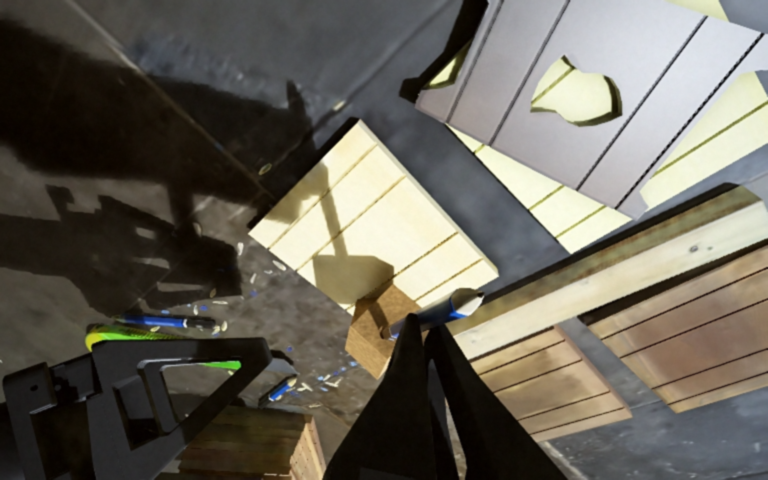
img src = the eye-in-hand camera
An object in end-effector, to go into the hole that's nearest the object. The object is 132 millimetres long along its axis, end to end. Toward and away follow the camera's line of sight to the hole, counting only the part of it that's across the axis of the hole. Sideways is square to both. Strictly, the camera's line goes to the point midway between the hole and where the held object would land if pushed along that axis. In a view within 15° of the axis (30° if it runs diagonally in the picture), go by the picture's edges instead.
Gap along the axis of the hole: 1.0 mm
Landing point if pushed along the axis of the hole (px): [388, 334]
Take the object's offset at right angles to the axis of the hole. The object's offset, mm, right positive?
1.7 mm
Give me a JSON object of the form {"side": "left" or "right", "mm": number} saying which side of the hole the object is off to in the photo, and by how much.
{"side": "right", "mm": 1.7}
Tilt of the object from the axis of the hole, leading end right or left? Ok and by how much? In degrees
7° left
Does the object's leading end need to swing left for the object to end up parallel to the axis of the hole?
No
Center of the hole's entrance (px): [385, 332]
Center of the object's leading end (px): [388, 334]
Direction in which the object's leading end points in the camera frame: [-0.17, 0.31, 0.94]
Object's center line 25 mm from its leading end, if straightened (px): [396, 315]
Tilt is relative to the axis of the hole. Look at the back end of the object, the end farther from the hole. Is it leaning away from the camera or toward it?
Toward it
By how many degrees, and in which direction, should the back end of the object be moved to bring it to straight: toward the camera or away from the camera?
16°, away from the camera
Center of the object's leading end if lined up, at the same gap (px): [386, 331]
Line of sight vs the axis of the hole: 24°
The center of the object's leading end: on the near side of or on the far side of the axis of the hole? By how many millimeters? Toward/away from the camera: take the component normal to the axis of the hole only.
0.7 mm to the near side
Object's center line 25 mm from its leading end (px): [397, 330]
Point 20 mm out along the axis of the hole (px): [392, 317]
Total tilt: 18°
